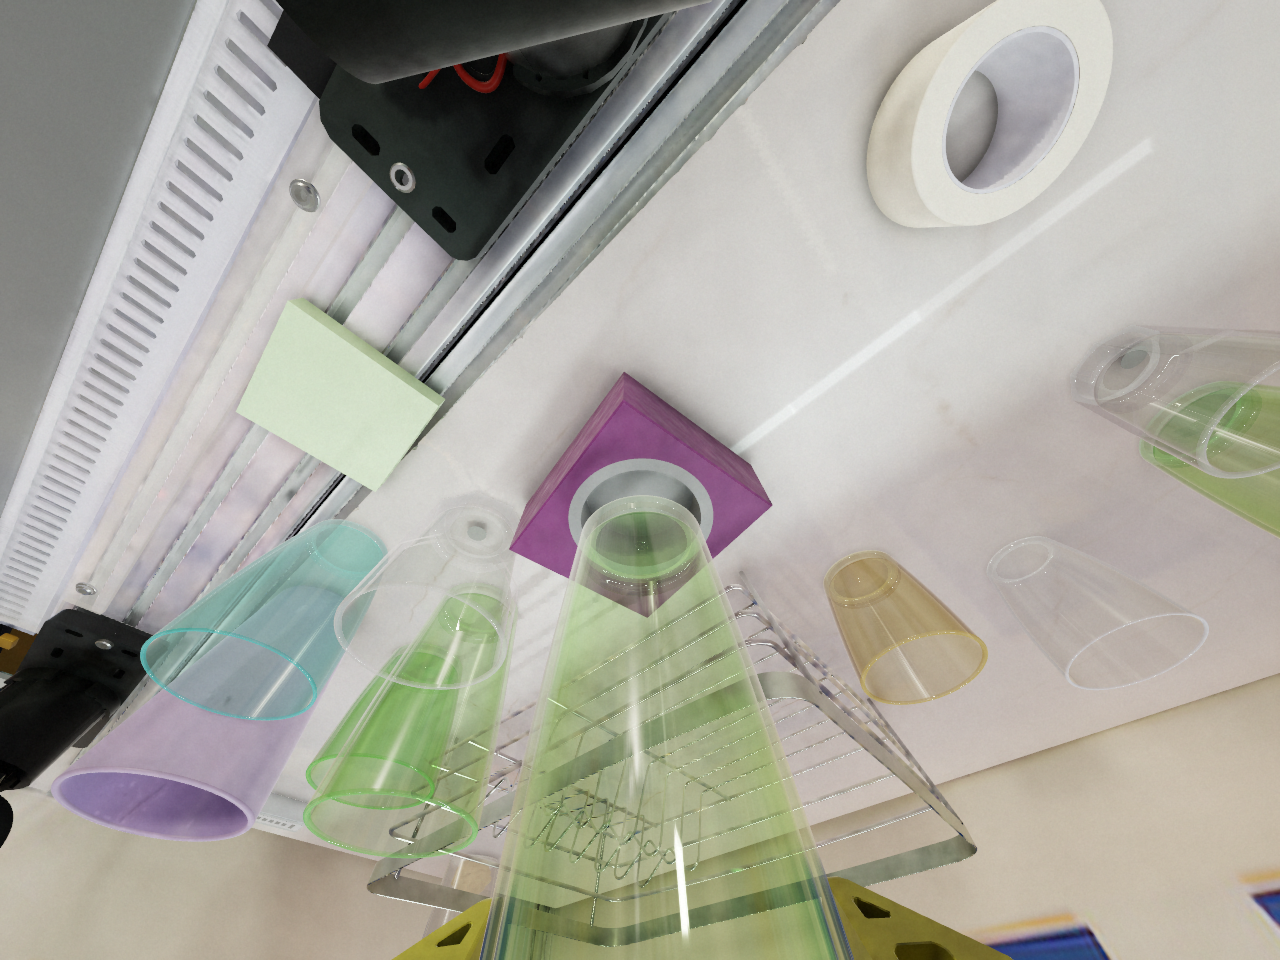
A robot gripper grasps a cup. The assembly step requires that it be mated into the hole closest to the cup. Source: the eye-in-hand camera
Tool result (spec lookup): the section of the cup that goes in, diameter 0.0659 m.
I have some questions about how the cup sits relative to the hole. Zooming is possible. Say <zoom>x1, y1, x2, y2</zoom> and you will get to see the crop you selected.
<zoom>250, 190, 1020, 960</zoom>
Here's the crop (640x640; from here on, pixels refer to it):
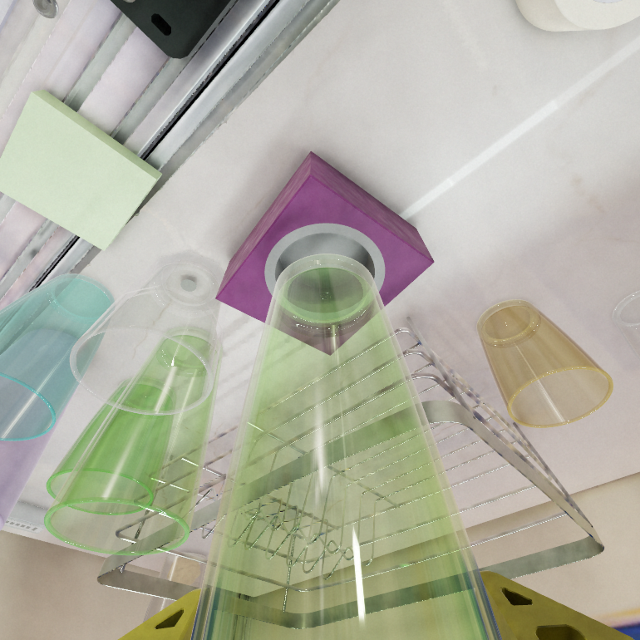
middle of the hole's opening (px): (325, 276)
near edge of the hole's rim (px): (323, 232)
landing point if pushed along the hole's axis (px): (324, 268)
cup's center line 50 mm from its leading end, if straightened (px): (328, 360)
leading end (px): (325, 291)
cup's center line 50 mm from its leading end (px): (329, 366)

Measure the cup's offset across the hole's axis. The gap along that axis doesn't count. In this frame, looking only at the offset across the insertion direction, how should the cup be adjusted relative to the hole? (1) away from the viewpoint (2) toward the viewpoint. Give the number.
1

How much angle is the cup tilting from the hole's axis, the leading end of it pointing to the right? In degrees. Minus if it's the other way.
0

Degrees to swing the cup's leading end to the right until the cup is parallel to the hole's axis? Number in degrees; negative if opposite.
0
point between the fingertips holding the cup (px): (341, 583)
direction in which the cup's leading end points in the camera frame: [-0.04, -0.60, 0.80]

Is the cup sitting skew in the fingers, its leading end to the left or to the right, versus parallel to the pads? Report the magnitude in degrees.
0°

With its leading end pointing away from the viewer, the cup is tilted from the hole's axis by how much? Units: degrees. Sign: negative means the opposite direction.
-5

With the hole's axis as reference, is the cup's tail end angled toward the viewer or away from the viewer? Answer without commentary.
away
